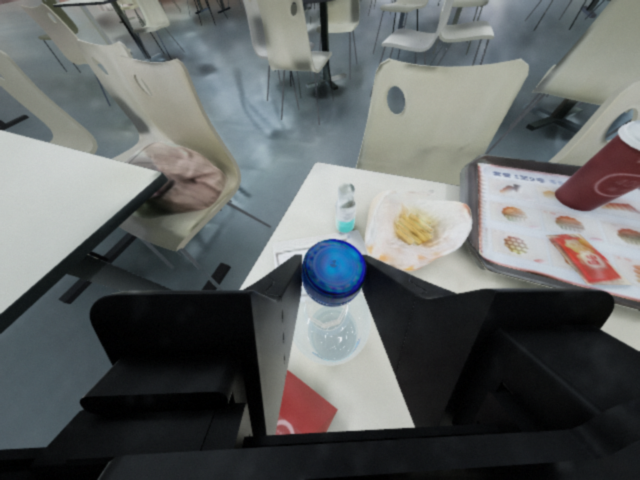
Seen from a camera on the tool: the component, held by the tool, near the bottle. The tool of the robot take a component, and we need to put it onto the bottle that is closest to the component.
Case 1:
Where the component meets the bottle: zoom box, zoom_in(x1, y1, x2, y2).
zoom_in(250, 210, 390, 350)
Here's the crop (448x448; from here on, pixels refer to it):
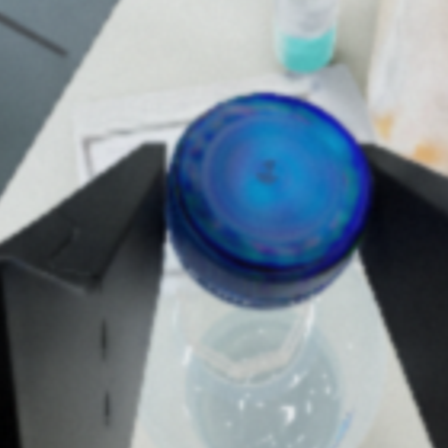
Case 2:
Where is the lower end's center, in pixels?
(260, 215)
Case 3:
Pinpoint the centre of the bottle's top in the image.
(242, 297)
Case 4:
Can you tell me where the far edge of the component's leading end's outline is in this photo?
(245, 134)
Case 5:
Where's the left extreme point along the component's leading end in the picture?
(166, 225)
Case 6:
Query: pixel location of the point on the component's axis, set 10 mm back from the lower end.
(267, 190)
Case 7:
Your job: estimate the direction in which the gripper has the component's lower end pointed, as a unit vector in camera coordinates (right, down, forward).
[-0.07, 0.55, 0.83]
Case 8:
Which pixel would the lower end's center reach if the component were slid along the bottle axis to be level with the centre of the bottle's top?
(265, 259)
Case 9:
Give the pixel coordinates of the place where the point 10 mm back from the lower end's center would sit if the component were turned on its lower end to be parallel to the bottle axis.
(258, 193)
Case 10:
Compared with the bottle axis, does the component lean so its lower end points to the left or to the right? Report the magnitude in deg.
9 degrees left
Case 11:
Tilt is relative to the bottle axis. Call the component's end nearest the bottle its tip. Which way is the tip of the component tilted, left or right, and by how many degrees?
Left, 9 degrees
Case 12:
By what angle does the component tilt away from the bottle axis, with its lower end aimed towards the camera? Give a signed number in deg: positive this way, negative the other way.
1
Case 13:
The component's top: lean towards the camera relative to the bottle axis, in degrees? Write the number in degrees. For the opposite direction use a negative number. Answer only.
-1
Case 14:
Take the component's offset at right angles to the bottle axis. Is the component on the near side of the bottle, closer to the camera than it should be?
No
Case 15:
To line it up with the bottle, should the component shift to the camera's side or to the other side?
the camera's side
